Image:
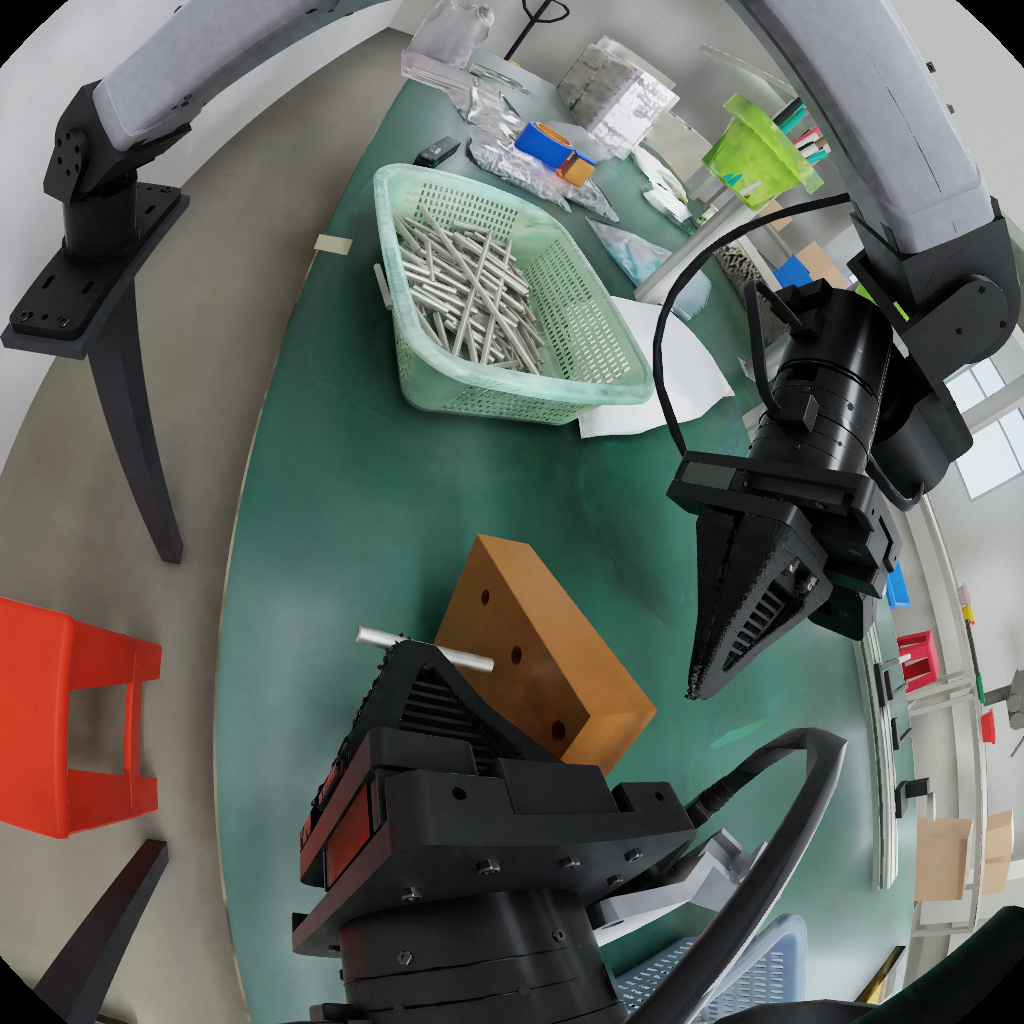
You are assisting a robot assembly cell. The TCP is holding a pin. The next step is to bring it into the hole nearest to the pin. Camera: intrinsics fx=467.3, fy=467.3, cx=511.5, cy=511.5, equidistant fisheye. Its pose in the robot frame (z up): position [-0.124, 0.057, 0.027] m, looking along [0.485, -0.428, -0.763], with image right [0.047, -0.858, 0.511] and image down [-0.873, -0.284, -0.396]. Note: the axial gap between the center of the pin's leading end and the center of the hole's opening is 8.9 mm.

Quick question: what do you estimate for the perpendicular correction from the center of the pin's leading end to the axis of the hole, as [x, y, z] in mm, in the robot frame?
[4.2, 0.4, 5.0]
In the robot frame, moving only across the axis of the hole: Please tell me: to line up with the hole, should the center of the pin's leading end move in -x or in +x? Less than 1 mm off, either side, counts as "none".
+x
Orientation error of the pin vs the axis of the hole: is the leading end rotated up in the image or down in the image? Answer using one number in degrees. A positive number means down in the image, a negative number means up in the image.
8
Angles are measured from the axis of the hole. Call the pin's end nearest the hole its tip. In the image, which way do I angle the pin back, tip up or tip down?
Tip up
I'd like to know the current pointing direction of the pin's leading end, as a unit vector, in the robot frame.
[-0.04, -1.00, -0.03]
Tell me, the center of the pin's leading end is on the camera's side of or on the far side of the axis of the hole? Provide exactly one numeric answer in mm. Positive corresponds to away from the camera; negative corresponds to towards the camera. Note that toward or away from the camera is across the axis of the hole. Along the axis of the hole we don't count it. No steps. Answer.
4
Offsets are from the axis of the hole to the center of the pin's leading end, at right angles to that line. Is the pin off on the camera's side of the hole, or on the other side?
the other side
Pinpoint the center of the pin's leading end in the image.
[490, 665]
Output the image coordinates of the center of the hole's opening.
[516, 655]
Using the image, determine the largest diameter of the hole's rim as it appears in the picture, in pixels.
19 px
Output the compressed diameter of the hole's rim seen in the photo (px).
10 px
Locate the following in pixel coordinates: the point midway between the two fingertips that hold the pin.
[414, 649]
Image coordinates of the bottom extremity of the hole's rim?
[515, 665]
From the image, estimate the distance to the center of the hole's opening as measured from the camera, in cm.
18.9 cm
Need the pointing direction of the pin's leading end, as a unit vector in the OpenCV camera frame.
[0.84, 0.33, 0.43]
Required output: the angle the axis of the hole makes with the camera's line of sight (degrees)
59°
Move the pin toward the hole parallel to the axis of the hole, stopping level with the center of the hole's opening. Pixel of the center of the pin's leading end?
[510, 667]
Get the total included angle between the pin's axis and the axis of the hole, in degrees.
8°
